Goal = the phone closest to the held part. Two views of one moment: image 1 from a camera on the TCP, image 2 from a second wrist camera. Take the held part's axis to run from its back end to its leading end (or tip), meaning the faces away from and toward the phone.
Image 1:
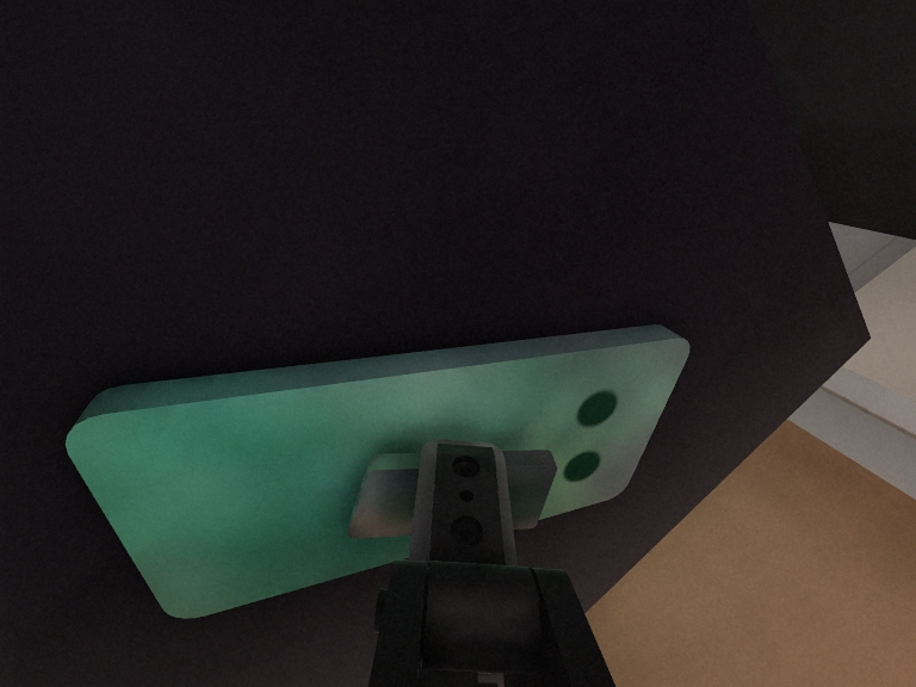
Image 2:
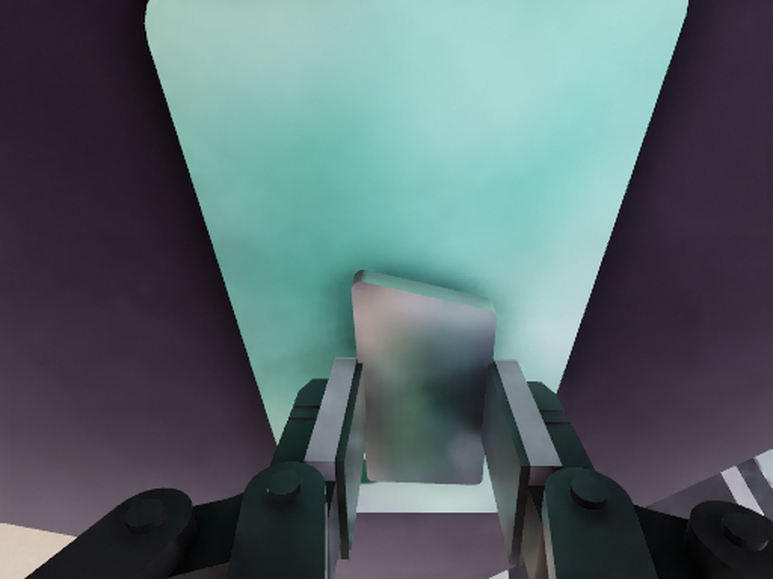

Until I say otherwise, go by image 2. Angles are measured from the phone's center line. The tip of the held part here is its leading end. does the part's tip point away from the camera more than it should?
yes
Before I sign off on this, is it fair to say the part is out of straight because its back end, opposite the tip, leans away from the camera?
No
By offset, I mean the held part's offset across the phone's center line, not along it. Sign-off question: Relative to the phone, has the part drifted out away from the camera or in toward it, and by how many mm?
In toward the camera, 3.9 mm
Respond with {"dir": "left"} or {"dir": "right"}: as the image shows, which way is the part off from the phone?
{"dir": "right"}
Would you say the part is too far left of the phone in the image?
No
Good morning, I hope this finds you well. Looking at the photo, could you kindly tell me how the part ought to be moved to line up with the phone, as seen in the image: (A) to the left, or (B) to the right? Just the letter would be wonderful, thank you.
A
